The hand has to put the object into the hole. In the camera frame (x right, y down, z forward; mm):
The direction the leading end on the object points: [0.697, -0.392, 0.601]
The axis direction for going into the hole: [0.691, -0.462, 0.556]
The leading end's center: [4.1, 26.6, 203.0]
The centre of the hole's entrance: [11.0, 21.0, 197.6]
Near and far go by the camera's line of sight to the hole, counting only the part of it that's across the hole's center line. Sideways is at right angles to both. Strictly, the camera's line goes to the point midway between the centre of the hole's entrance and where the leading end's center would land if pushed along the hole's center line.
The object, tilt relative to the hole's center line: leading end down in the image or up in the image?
down
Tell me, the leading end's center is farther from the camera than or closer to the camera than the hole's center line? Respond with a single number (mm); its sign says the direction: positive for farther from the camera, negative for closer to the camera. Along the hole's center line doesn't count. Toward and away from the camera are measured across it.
9.4
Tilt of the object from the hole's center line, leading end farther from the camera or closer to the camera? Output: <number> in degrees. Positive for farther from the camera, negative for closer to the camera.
3.7
